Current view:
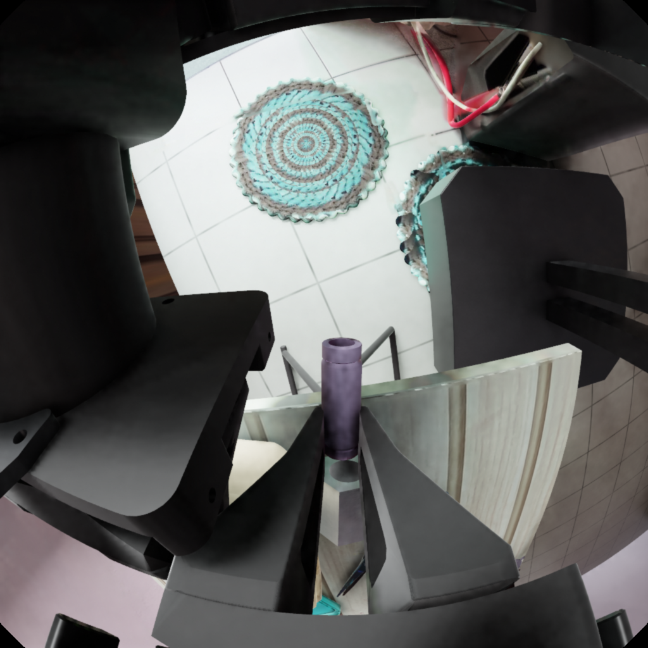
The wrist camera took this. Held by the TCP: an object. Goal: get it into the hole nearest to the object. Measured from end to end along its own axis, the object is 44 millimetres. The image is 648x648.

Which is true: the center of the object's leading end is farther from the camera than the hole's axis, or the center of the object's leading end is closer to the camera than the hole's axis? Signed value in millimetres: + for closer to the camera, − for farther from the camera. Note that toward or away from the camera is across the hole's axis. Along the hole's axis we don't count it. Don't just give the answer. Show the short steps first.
Leading end at (341, 450), hole at (346, 470)
Gap along the axis ≈ 15.3 mm
Pushed straight in, it lands at (340, 478)
Its miss has a component of 8.0 px closer to the camera
Scale that way ≈ 1.59 px/mm
Offset = 8.0 / 1.59 = 5.0 mm
Answer: 5.0

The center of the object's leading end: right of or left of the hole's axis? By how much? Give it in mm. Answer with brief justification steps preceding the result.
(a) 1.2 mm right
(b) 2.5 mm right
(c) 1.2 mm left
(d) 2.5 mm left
Leading end at (341, 450), hole at (346, 470)
Gap along the axis ≈ 15.3 mm
Pushed straight in, it lands at (340, 478)
Its miss has a component of 5.9 px left
Scale that way ≈ 2.4 px/mm
Offset = 5.9 / 2.4 = 2.5 mm
Answer: d

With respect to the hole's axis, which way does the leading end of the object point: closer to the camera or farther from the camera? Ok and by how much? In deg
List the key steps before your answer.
If it were straight, the object would be seen about 51° from end-on
It's seen about 52° from end-on
Its tail end leans 52 - 51 = 1° farther from the camera, so its leading end points closer to the camera
Answer: 1° closer

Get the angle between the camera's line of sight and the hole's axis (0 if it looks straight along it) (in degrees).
47

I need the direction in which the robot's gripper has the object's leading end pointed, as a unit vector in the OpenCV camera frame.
[0.02, 0.97, 0.25]
